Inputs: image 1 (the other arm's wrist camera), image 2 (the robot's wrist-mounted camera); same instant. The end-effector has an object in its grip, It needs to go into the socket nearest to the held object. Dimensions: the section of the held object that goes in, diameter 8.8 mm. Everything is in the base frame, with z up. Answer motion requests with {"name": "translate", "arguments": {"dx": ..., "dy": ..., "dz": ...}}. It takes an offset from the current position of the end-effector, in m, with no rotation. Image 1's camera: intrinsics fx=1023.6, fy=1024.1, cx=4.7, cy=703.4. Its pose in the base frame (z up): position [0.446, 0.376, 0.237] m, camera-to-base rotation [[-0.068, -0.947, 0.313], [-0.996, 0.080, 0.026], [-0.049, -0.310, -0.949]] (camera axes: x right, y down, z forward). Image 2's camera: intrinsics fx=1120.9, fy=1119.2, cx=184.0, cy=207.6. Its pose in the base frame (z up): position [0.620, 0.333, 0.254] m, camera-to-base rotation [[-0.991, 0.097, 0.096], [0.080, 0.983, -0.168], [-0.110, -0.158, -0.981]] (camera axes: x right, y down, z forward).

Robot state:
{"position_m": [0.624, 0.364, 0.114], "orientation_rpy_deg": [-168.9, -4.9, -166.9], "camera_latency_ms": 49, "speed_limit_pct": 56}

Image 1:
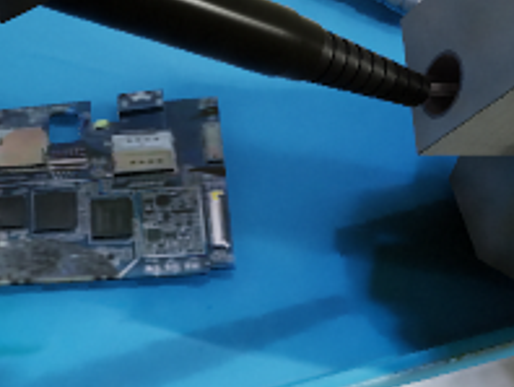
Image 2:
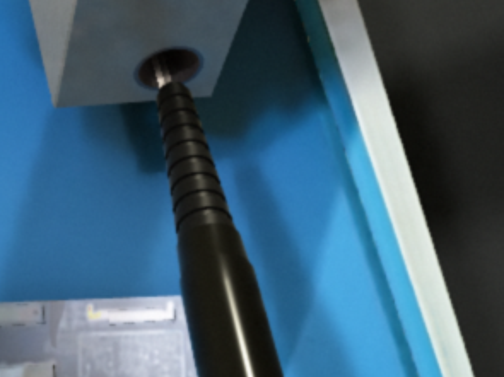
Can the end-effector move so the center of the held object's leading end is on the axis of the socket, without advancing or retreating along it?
{"name": "translate", "arguments": {"dx": 0.000, "dy": -0.001, "dz": 0.002}}
